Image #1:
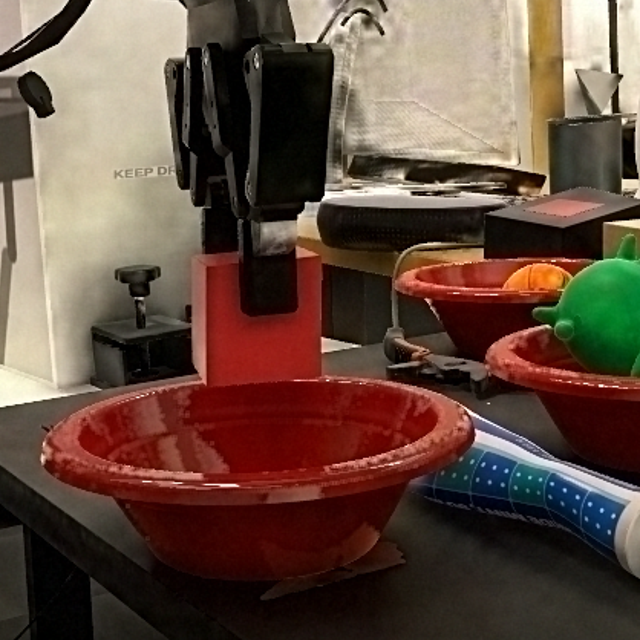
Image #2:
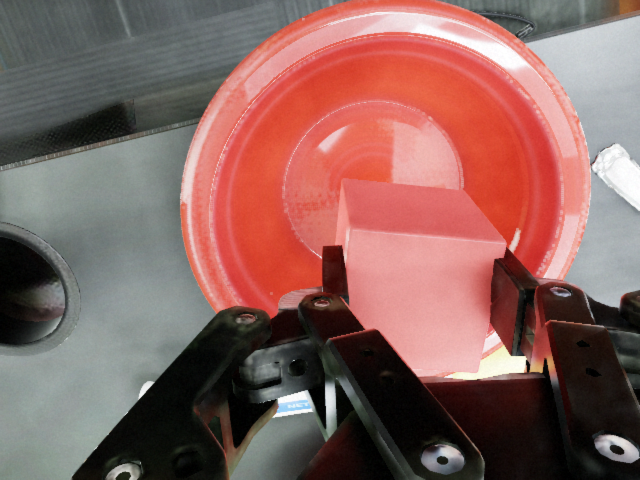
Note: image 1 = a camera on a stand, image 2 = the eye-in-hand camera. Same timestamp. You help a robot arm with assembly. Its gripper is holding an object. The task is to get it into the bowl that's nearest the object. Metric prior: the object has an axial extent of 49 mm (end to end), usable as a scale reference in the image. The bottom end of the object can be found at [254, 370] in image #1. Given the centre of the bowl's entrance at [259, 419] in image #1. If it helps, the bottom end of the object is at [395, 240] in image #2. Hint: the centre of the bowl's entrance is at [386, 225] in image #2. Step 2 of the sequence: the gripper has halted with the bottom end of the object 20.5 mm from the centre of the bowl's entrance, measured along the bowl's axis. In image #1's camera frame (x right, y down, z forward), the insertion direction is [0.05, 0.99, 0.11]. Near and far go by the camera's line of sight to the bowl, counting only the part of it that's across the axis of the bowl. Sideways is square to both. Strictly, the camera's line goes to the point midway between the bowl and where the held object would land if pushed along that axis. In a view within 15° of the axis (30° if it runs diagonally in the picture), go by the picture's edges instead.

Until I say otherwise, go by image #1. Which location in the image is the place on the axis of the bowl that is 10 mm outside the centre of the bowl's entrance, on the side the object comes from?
[258, 395]
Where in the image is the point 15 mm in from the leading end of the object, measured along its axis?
[253, 334]
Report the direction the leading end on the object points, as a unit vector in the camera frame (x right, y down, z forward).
[0.04, 0.99, 0.11]
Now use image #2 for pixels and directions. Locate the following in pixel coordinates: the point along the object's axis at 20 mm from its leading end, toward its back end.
[404, 262]
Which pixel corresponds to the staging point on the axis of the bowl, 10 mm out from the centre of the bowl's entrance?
[390, 233]
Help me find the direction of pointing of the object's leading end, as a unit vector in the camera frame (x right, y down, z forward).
[-0.01, -0.38, 0.93]
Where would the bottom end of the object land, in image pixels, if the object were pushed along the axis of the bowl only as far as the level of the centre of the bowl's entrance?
[387, 223]
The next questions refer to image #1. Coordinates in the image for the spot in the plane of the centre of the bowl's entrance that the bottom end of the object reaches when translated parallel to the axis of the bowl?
[257, 419]
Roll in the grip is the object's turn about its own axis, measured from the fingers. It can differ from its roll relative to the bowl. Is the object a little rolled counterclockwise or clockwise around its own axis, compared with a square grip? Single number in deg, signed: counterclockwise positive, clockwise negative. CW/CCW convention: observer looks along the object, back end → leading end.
-8.5
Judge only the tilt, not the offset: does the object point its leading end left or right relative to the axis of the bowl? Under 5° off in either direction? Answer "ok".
ok
